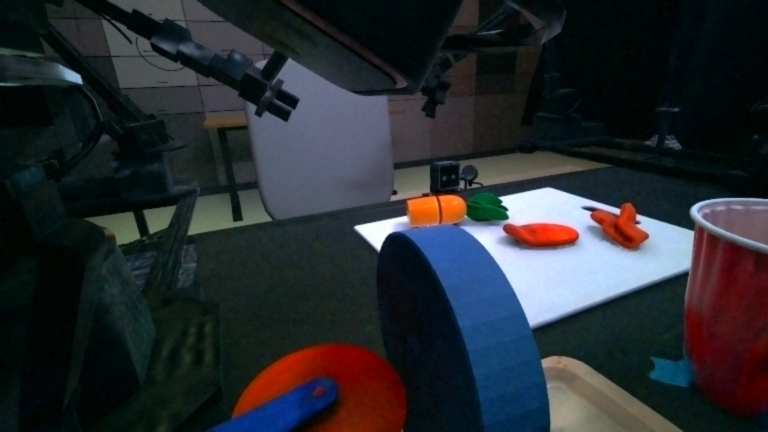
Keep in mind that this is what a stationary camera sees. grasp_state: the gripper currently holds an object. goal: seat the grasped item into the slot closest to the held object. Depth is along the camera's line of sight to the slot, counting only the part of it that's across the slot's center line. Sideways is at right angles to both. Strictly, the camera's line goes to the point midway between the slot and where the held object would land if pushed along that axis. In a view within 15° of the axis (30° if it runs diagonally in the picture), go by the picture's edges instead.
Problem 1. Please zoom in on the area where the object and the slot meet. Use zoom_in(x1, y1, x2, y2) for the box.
zoom_in(170, 172, 430, 432)
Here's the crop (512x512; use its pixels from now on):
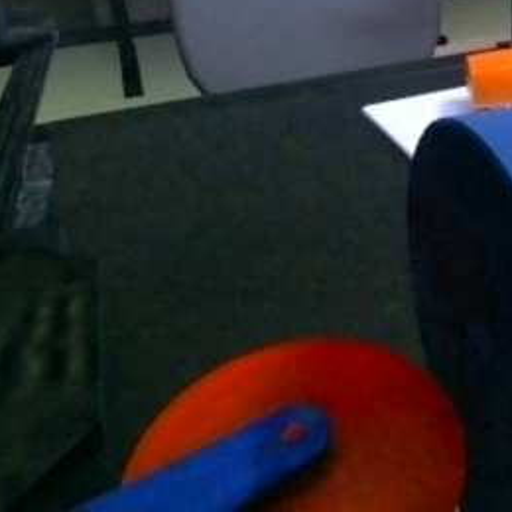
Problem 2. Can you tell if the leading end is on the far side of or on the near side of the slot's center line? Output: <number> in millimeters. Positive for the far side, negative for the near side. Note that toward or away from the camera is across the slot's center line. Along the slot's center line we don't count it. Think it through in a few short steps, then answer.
Leading end at (446, 396), slot at (479, 360)
Gap along the axis ≈ 3.2 mm
Pushed straight in, it lands at (461, 391)
Its miss has a component of 24.9 px to the far side
Scale that way ≈ 1.44 px/mm
Offset = 24.9 / 1.44 = 17.3 mm
Answer: 17.3
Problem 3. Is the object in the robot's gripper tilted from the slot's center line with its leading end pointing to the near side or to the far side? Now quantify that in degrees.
far side, 4 degrees
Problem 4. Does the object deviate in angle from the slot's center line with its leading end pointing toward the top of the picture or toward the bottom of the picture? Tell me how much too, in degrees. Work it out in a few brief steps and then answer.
Leading end at (446, 396)
30 mm back along its center line: (296, 458)
If it were straight, that would be at (291, 440)
The difference has a component of 19.0 px toward the bottom of the picture
At about 6.1 px/mm, that's 19.0 / 6.1 = 3.1 mm
Its tail end leans asin(3.1 / 30) = 6° that way, so its leading end points toward the top of the picture
Answer: up, 6 degrees
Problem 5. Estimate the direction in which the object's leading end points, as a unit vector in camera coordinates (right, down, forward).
[0.90, -0.20, 0.39]
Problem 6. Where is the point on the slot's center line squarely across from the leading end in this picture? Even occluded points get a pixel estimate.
(462, 365)
